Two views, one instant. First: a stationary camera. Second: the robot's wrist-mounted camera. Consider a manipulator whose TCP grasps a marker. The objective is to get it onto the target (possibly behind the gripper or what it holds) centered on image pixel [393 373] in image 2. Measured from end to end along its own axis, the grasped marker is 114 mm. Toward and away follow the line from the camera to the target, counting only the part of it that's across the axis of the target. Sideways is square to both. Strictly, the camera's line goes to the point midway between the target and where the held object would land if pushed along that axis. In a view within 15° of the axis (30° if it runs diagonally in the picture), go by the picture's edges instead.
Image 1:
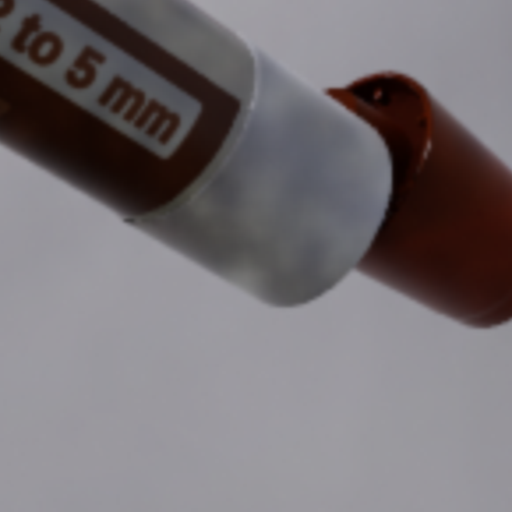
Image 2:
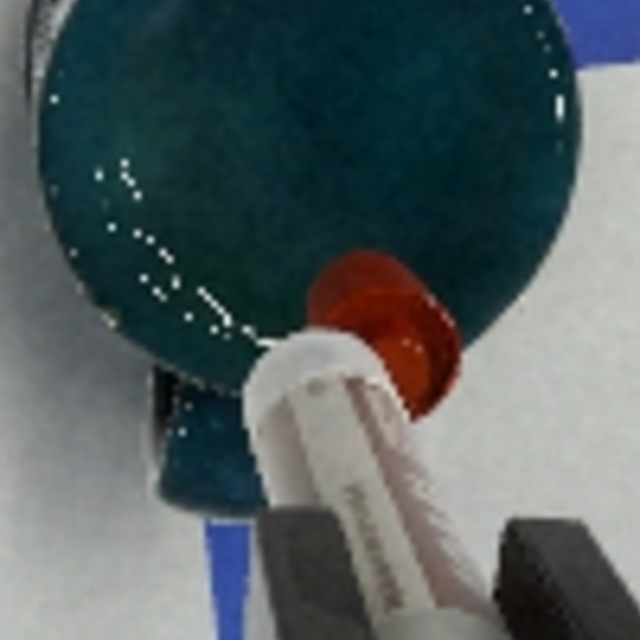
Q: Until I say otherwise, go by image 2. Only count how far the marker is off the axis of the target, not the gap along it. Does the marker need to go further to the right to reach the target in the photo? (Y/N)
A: Y
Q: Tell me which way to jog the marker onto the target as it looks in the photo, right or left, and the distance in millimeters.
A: Right, 9.5 millimeters
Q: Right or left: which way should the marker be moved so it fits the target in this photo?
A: right
